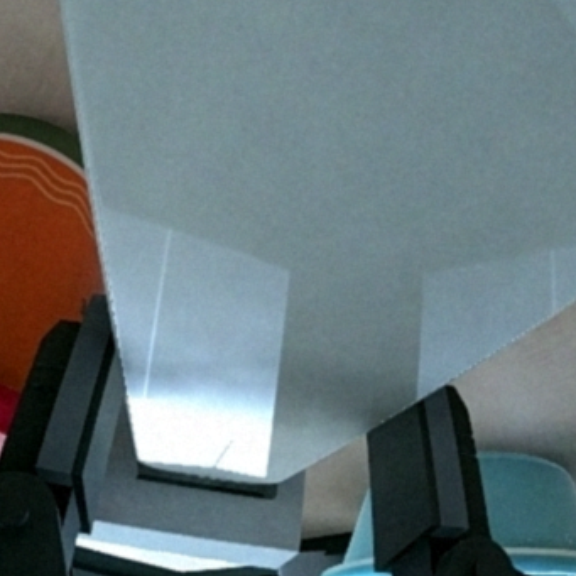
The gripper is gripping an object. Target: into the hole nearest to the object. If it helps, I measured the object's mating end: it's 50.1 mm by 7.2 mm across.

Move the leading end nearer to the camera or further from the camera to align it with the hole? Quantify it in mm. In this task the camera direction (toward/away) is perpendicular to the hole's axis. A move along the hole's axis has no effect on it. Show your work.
Leading end at (207, 467), hole at (205, 475)
Gap along the axis ≈ 4.2 mm
Pushed straight in, it lands at (206, 471)
Its miss has a component of 4.5 px further from the camera
Scale that way ≈ 2.59 px/mm
Offset = 4.5 / 2.59 = 1.7 mm
Answer: nearer, 1.7 mm

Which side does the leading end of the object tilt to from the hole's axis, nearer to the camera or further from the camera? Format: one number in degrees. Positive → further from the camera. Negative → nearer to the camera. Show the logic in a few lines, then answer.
If it were straight, the object would be seen about 20° from end-on
It's seen about 10° from end-on
Its back end leans 20 - 10 = 10° nearer to the camera, so its leading end points further from the camera
Answer: +10

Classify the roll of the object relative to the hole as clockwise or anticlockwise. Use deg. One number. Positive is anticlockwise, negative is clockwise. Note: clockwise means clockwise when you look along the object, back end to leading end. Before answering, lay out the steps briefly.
Across its leading end, its midline runs from (157, 460) to (257, 475)
Matched to the hole, that would run from (158, 459) to (257, 475)
So it's rolled about 1° anticlockwise
Answer: +1
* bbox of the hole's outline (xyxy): [129, 450, 278, 500]
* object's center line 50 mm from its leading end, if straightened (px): (225, 407)
